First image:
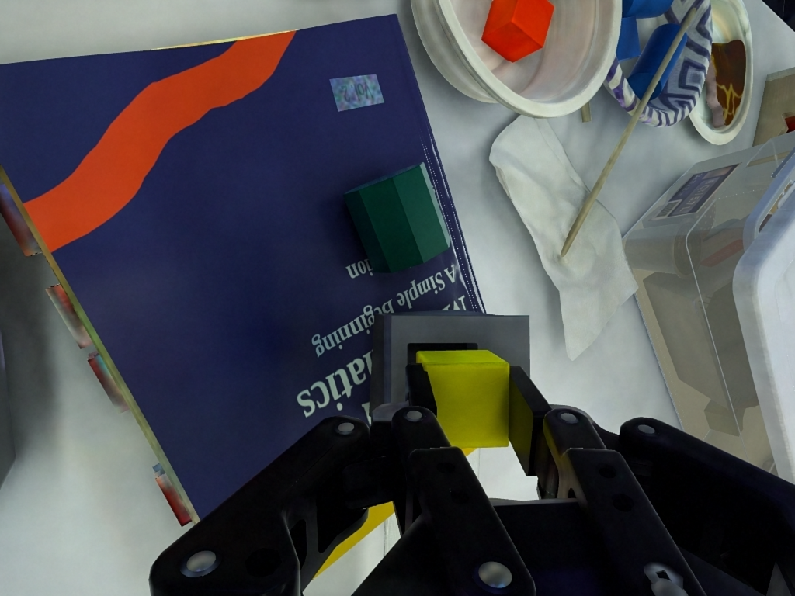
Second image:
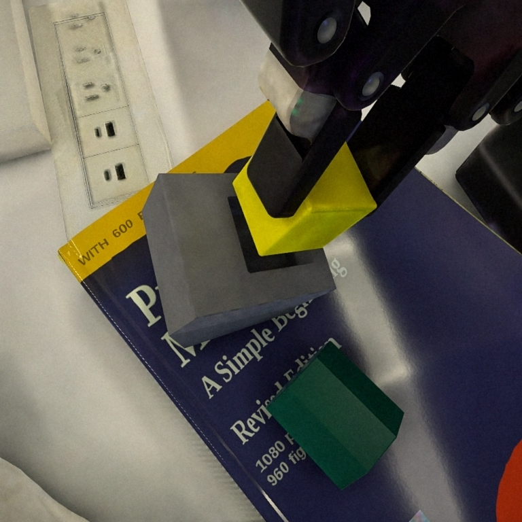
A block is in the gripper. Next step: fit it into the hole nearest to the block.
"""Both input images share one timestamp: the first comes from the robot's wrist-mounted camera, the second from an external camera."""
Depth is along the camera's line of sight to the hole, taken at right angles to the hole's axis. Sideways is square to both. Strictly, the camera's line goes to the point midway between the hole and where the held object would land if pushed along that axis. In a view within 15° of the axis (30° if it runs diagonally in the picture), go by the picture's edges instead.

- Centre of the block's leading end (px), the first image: (452,386)
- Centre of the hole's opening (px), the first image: (442,379)
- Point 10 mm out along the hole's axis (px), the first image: (448,382)
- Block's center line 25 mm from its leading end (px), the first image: (464,402)
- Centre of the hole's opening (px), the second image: (272,230)
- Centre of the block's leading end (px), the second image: (278,216)
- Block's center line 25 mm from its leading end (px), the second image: (318,176)
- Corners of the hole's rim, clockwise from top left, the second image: (226,196), (292,194), (314,262), (248,273)
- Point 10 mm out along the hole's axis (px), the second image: (285,219)
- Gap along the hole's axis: 9.0 mm
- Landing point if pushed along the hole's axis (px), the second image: (266,226)
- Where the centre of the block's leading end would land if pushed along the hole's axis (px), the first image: (447,383)
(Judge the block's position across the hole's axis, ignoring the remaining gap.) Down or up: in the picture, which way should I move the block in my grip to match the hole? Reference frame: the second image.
down
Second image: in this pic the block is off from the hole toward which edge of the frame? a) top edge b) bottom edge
a
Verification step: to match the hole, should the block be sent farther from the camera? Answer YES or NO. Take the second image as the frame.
YES
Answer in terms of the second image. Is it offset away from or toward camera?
Toward
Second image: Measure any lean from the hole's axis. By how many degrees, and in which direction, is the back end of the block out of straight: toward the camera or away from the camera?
6°, away from the camera
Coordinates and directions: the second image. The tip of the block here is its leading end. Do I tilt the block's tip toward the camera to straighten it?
No.
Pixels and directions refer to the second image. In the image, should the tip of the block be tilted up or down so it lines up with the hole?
up
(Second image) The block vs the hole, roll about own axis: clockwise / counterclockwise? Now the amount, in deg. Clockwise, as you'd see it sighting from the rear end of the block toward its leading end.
Counterclockwise, 1 degree
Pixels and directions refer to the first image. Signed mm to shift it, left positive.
2.0 mm
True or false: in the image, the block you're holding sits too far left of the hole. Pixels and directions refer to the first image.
False
